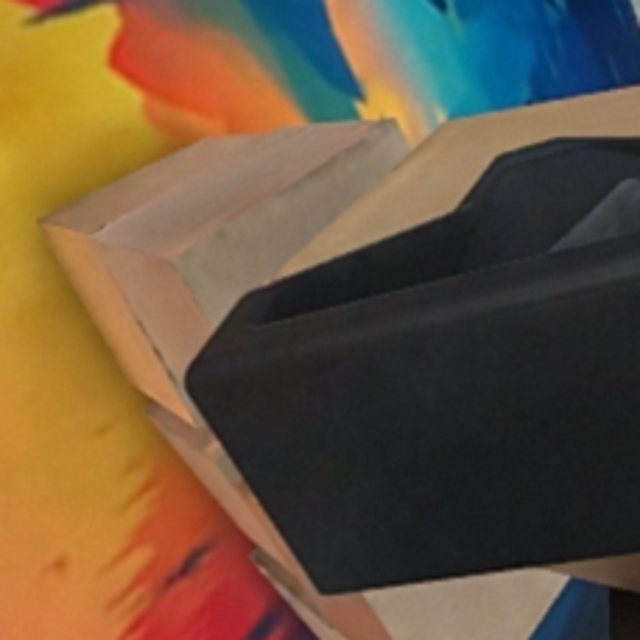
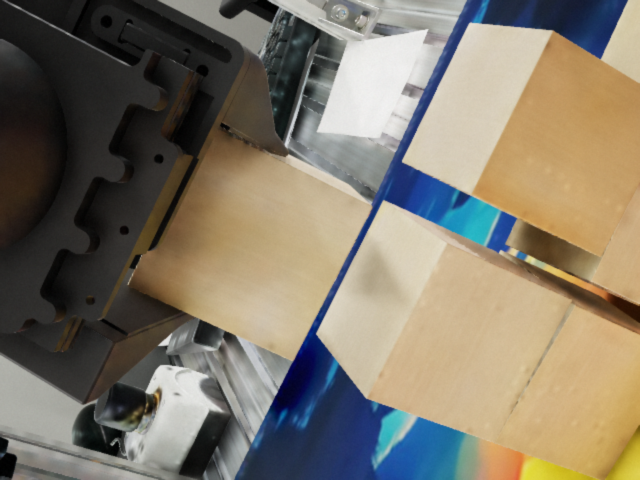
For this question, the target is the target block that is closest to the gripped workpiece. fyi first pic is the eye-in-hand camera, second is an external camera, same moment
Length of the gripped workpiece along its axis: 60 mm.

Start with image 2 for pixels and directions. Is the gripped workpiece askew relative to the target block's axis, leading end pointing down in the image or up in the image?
down

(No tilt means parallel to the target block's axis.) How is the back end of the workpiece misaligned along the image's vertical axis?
Tilted up

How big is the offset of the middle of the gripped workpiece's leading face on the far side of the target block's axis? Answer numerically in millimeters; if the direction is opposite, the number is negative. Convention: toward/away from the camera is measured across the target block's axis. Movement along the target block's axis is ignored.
2

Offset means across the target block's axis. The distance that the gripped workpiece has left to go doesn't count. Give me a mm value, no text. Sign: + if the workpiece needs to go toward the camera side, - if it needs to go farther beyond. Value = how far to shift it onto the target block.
2

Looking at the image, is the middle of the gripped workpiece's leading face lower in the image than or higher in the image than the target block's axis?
higher

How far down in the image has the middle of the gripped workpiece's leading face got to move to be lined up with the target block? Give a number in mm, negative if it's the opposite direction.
2

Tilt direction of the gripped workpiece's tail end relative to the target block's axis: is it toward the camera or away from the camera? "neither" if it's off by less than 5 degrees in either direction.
away

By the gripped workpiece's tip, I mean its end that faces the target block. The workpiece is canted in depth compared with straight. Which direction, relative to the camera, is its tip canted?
Toward the camera
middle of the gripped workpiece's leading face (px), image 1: (428, 313)
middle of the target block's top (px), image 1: (357, 299)
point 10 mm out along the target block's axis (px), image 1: (383, 305)
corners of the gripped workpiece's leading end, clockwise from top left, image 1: (261, 284), (444, 120), (537, 332), (409, 540)
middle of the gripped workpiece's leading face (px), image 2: (323, 266)
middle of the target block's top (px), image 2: (374, 292)
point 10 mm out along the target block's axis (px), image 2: (352, 283)
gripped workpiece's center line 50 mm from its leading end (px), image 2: (196, 205)
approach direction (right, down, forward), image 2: [0.84, 0.36, 0.40]
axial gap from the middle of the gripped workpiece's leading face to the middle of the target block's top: 22 mm
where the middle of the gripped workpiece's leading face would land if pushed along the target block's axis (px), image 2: (374, 287)
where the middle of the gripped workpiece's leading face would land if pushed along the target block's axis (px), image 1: (367, 298)
